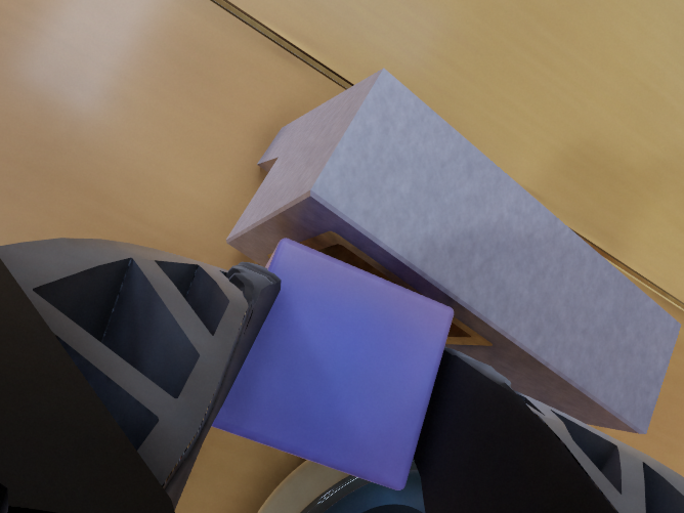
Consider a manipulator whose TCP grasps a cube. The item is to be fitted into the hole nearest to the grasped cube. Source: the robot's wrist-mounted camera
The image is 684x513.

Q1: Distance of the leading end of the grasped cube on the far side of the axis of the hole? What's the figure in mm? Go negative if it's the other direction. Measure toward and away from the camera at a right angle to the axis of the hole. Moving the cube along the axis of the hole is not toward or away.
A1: -13.5
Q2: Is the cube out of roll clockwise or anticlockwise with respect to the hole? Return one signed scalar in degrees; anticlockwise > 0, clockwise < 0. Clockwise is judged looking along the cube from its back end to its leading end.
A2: 12
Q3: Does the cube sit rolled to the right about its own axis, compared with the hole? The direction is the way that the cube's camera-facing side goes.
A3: No
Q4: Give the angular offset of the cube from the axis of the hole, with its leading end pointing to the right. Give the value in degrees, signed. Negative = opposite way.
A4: -9
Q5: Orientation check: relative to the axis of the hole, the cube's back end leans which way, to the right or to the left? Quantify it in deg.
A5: Right, 9°
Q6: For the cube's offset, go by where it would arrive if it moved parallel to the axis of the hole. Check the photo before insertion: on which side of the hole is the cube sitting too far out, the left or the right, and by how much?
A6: The left, 4.3 mm
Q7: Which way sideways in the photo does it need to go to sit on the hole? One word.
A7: right
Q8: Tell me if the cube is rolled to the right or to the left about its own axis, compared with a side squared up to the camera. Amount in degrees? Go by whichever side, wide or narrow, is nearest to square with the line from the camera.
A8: Right, 11°
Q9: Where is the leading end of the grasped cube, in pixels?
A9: (348, 291)
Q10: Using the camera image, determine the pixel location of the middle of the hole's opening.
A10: (370, 297)
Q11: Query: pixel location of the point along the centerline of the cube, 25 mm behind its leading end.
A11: (298, 431)
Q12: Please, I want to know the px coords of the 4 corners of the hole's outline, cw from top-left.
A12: (281, 262), (339, 243), (473, 337), (393, 335)
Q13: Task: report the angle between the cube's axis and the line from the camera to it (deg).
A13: 73°
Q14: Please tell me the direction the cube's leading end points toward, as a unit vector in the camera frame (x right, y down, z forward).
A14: [0.31, -0.89, 0.32]
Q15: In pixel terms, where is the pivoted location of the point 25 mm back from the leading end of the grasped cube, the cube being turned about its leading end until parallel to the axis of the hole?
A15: (277, 421)
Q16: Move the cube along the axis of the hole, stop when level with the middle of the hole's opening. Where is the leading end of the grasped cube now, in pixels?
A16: (360, 267)
